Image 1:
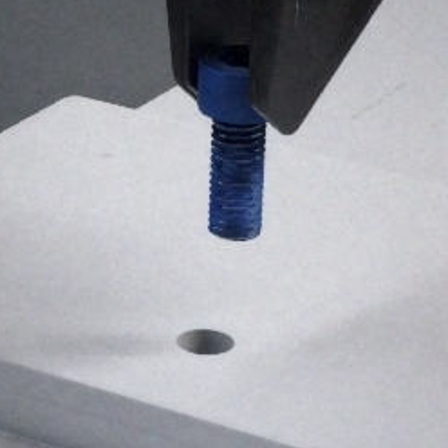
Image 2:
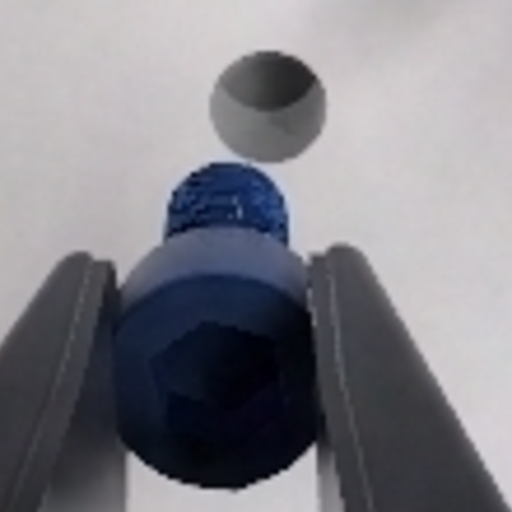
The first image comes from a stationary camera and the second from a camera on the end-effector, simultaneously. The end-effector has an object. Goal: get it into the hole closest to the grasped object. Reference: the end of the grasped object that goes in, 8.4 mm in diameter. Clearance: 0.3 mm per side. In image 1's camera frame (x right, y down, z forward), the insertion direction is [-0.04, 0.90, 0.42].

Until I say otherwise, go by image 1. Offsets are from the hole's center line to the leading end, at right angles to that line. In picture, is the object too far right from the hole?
Yes
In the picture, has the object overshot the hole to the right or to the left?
It has overshot to the right.
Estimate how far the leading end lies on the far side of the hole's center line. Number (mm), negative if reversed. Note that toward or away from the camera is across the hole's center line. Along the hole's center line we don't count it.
-0.3
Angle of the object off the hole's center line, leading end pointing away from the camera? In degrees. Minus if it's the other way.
1
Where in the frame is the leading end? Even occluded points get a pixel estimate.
(234, 231)
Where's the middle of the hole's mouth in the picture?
(205, 341)
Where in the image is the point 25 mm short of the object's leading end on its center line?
(243, 79)
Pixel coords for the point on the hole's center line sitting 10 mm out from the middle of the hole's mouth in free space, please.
(208, 283)
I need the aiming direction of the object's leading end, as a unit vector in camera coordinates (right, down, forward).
[-0.04, 0.90, 0.44]
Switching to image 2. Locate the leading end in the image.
(227, 216)
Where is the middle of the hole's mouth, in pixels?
(268, 107)
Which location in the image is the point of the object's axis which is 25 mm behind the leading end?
(217, 362)
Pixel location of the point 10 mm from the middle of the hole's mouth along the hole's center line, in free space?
(269, 147)
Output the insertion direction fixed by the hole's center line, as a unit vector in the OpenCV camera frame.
[-0.02, -0.23, 0.97]
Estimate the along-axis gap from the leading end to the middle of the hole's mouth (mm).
19.3 mm
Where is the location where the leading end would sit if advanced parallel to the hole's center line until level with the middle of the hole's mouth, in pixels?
(229, 130)
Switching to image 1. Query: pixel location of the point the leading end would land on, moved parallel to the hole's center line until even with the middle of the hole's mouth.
(227, 343)
